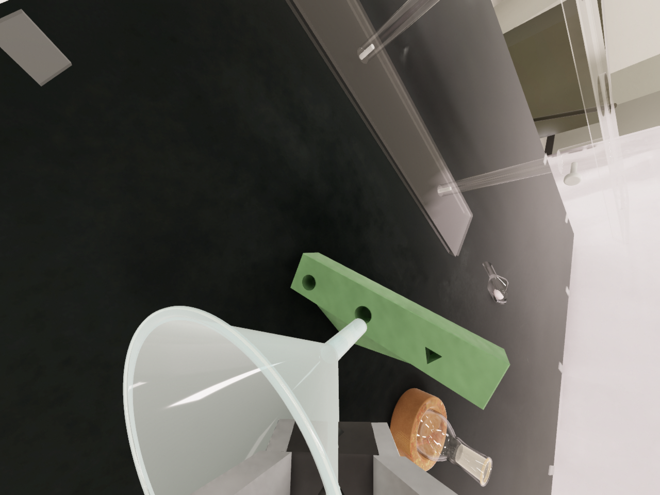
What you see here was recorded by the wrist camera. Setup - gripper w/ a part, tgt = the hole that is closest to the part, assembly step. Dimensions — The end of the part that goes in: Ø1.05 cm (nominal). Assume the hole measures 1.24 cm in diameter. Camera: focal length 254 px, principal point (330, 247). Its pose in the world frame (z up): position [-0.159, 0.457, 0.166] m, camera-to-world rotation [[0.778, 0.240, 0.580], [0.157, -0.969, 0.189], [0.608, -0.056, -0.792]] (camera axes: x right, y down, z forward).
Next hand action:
Swing the part's back end 5° up in the image, pivoting on its leading end. Move the part 3.0 mm left and 3.5 mm up in the image. Then guide it straight in.

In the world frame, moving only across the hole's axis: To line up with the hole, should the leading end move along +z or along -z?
-z

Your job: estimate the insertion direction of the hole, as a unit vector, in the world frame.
[0.88, 0.24, -0.42]

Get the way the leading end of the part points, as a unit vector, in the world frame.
[0.86, 0.33, -0.38]

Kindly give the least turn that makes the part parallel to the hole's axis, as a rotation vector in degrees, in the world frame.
[-3, 2, -5]

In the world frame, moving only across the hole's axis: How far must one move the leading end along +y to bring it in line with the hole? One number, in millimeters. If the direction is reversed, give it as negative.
3.2

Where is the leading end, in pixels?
(359, 326)

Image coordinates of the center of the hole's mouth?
(362, 314)

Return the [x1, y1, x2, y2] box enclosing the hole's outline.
[354, 306, 371, 323]

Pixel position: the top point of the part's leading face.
(359, 318)

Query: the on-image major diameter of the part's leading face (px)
17

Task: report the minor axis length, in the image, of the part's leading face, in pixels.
13

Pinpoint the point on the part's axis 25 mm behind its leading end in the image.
(341, 342)

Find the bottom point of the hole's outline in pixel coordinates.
(362, 323)

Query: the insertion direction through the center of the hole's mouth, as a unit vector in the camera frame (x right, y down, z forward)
[0.47, 0.00, 0.88]

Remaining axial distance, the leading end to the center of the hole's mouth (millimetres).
14.1 mm

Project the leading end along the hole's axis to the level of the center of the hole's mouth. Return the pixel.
(366, 320)

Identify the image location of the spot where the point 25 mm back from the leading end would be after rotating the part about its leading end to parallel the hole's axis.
(343, 338)
